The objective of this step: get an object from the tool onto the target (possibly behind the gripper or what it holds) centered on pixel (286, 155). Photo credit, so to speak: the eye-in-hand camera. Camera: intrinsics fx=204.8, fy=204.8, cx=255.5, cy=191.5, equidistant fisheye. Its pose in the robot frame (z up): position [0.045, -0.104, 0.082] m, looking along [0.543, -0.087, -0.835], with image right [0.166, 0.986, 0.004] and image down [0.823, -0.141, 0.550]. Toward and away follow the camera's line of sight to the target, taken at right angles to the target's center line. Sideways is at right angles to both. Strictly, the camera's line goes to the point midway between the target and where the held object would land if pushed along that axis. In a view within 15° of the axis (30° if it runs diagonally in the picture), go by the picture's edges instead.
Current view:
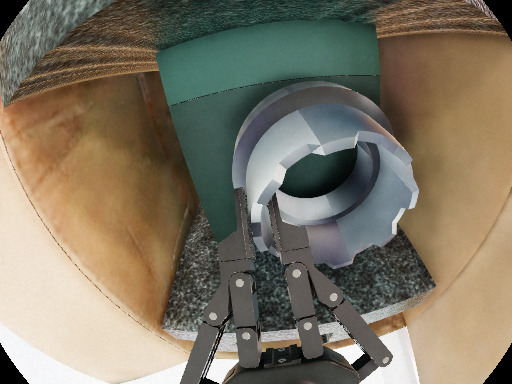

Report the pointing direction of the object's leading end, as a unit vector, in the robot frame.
[-0.08, -0.01, -1.00]
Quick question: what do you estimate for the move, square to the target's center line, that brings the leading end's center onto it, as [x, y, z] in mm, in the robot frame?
[0.2, -18.4, 0.0]
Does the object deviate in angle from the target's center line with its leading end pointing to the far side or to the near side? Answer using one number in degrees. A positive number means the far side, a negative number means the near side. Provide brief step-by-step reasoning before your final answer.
Leading end at [313, 160]
50 mm back along its center line: [335, 204]
If it were straight, that would be at [335, 198]
The difference has a component of 5.4 px to the far side
At about 1.33 px/mm, that's 5.4 / 1.33 = 4.1 mm
Its rear end leans asin(4.1 / 50) = 5° that way, so its leading end points to the near side
=> -5
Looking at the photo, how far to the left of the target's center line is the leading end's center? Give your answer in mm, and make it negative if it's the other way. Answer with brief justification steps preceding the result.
Leading end at [313, 160], target at [286, 155]
Gap along the axis ≈ 16.8 mm
Pushed straight on, it lands at [308, 152]
Its miss has a component of 21.0 px right
Scale that way ≈ 1.2 px/mm
Offset = 21.0 / 1.2 = 17.5 mm
=> -17.5
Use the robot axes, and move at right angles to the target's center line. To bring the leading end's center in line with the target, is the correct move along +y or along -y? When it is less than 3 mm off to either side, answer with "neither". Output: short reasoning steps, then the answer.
Move right ≈ -17.5 mm, along [-0.33, 0.94, 0.00]
Move to the far side ≈ -5.9 mm, along [0.94, 0.33, 0.00]
y: -17.5 × 0.94 + -5.9 × 0.33 = -18.4 mm
=> -y
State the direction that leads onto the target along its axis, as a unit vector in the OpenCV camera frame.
[0.00, -0.55, 0.84]
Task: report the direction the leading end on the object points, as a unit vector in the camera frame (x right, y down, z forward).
[-0.03, -0.61, 0.79]
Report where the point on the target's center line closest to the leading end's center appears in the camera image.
[289, 164]
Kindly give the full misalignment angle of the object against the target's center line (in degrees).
5°
